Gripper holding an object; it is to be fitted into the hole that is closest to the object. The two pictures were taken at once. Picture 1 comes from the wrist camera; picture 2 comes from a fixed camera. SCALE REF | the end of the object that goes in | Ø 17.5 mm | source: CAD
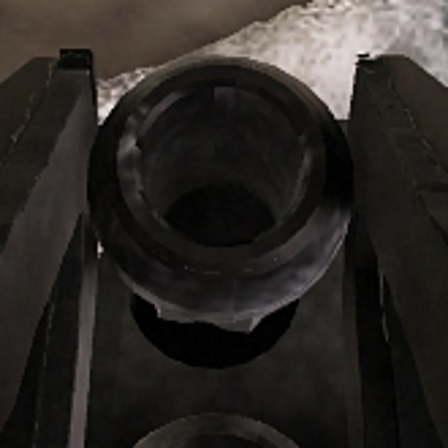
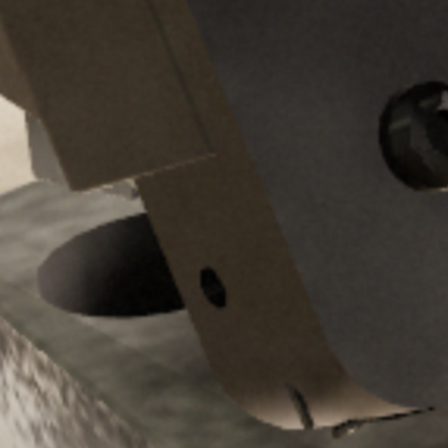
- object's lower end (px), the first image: (217, 252)
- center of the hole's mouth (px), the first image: (213, 283)
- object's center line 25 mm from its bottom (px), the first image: (221, 174)
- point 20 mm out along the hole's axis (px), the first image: (217, 212)
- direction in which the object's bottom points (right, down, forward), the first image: [-0.05, 0.32, 0.95]
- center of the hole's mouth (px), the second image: (156, 263)
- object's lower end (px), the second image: (137, 144)
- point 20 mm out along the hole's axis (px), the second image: (111, 17)
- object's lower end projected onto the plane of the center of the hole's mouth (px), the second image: (158, 262)
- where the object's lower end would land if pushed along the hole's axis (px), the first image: (215, 283)
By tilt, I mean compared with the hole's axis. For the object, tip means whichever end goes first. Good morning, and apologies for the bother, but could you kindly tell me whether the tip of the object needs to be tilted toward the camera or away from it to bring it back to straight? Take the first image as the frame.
Toward
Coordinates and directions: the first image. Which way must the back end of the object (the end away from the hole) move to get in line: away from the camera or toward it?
Away from the camera
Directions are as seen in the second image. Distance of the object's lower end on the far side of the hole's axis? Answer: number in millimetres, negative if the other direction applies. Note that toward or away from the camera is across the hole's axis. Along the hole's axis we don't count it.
0.1
